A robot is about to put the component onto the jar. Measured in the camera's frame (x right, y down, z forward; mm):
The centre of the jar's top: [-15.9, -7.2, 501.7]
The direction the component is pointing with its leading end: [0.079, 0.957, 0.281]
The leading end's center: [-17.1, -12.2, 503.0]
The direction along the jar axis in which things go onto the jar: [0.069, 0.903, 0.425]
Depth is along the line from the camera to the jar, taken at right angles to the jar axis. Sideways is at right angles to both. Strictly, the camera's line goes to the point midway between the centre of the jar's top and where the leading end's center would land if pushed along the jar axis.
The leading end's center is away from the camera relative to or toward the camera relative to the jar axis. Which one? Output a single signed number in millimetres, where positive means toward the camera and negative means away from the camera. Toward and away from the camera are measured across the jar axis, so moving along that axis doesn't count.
-3.4

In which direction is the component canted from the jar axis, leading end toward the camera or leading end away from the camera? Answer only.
Toward

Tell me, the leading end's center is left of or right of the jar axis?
Left
